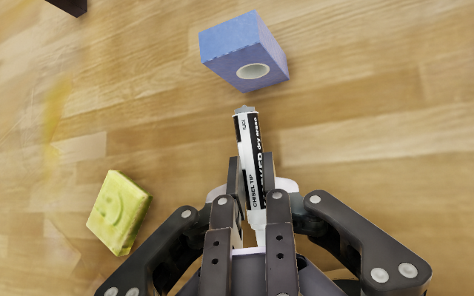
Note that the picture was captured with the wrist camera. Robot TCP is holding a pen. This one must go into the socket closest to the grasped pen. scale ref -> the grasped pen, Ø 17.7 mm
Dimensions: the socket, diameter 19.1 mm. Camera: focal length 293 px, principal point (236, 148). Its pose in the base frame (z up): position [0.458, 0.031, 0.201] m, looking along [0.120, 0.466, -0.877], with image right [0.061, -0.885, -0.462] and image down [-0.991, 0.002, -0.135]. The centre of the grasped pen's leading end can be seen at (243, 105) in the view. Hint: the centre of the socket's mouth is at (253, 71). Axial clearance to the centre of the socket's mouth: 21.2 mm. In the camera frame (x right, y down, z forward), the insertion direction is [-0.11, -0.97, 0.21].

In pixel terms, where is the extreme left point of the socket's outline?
(238, 73)
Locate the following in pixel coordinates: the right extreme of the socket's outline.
(267, 69)
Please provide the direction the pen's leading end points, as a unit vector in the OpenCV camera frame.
[-0.14, -0.99, 0.03]
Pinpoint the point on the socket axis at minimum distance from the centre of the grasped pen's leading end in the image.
(257, 101)
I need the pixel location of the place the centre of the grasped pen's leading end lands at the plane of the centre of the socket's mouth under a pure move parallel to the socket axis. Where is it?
(240, 75)
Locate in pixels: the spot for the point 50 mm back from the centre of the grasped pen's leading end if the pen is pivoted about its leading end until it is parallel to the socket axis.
(253, 179)
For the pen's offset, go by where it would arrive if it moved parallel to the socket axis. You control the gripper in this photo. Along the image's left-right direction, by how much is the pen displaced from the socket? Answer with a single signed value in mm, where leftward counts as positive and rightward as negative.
+8.9 mm
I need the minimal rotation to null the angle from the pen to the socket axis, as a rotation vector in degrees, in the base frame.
[-2, 10, 3]
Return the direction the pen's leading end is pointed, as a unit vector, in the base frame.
[0.98, 0.14, 0.17]
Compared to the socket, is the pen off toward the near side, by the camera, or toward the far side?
Toward the far side, 3.6 mm.
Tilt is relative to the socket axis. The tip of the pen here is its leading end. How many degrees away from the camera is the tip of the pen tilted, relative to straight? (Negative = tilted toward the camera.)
-10°
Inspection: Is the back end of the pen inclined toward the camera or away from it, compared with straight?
The back end is inclined 10° away from the camera.
